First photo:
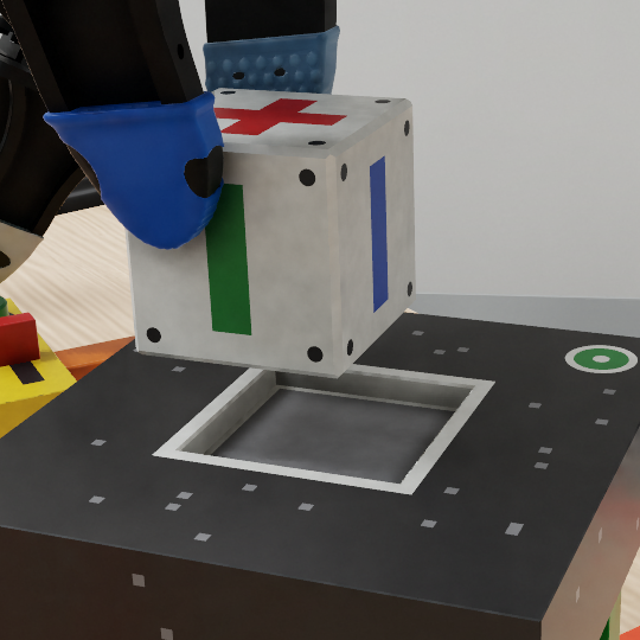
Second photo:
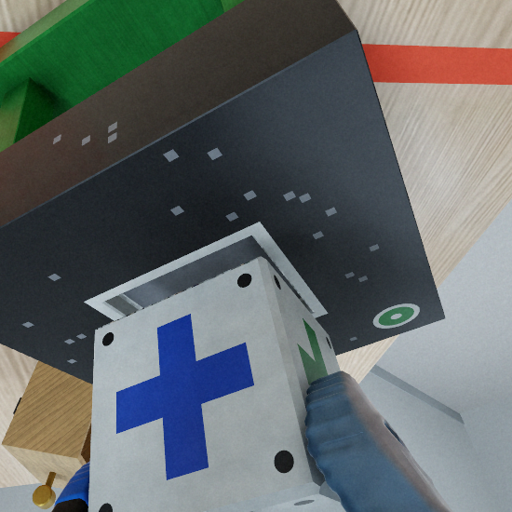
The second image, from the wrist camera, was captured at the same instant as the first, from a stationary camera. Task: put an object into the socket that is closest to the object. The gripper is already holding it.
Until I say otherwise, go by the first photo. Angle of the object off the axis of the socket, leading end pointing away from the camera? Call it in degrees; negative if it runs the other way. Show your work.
If it were straight, the object would be seen about 68° from end-on
It's seen about 69° from end-on
Its tail end leans 69 - 68 = 1° farther from the camera, so its leading end points closer to the camera
Answer: -1
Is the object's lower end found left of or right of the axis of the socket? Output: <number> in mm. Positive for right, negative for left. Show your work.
Leading end at [280, 329], socket at [331, 416]
Gap along the axis ≈ 16.7 mm
Pushed straight in, it lands at [284, 397]
Its miss has a component of 45.5 px left
Scale that way ≈ 4.48 px/mm
Offset = 45.5 / 4.48 = 10.2 mm
Answer: -10.2
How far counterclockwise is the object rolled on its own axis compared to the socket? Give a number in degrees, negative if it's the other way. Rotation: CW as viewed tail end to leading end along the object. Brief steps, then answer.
Across its leading end, its midline runs from [184, 318] to [382, 340]
Matched to the socket, that would run from [184, 317] to [381, 340]
So it's rolled about 0°
Answer: 0
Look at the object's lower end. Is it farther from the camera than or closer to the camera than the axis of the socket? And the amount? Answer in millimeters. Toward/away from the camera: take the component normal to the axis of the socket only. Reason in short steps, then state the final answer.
The first photo: leading end at [280, 329], socket at [331, 416]
The second photo: leading end at [219, 330], socket at [215, 308]
Let g be the gap along the axis, d the offset away from the first photo's camera, and s the offset to the right in the first photo
s ≈ -10.2 mm
In the first photo it looks 20.0 mm out along the axis: 0.91 g + 0.42 d + 0.01 s = 20.0
In the second photo it looks 6.1 mm out along the axis: 0.85 g - 0.39 d + 0.35 s = 6.1
Solving: g = 16.7 mm, d = 11.6 mm
Answer: Farther, 11.6 mm
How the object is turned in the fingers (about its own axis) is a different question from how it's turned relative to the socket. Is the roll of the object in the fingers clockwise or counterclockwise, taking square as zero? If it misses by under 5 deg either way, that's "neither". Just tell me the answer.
neither
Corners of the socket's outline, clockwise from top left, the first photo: [177, 449], [274, 361], [473, 386], [399, 483]
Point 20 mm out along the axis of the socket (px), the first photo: [327, 332]
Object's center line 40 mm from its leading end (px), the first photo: [271, 153]
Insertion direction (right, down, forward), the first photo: [0.03, 0.92, 0.40]
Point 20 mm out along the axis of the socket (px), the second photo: [224, 365]
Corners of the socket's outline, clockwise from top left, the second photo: [103, 302], [252, 236], [313, 312], [189, 359]
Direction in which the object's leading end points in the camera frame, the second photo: [-0.14, -0.76, 0.64]
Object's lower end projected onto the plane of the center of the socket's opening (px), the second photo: [212, 280]
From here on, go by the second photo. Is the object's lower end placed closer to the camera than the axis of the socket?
Yes
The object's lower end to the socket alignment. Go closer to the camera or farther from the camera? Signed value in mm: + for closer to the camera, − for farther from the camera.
-15.5
